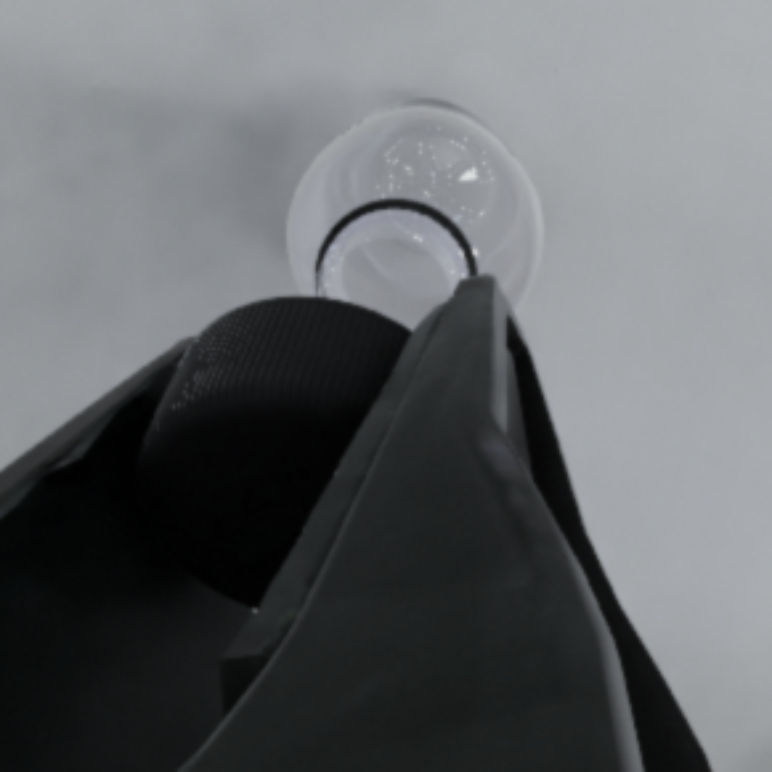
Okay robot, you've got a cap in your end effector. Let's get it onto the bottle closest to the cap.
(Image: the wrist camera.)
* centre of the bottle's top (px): (388, 299)
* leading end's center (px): (320, 422)
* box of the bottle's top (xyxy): [318, 229, 460, 367]
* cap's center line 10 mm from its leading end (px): (299, 493)
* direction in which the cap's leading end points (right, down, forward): [0.15, -0.58, 0.80]
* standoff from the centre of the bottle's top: 74 mm
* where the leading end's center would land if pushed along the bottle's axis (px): (391, 263)
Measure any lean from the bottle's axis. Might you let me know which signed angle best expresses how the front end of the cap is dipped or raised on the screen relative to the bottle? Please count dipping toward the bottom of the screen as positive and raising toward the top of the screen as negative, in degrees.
-19°
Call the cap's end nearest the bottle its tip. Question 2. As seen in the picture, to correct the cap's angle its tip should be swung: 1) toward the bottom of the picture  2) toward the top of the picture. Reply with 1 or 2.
1
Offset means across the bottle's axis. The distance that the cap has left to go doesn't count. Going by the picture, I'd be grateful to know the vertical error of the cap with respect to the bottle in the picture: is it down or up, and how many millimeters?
Up, 6 mm
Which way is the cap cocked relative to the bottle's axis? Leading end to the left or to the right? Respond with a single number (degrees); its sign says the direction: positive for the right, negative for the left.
3
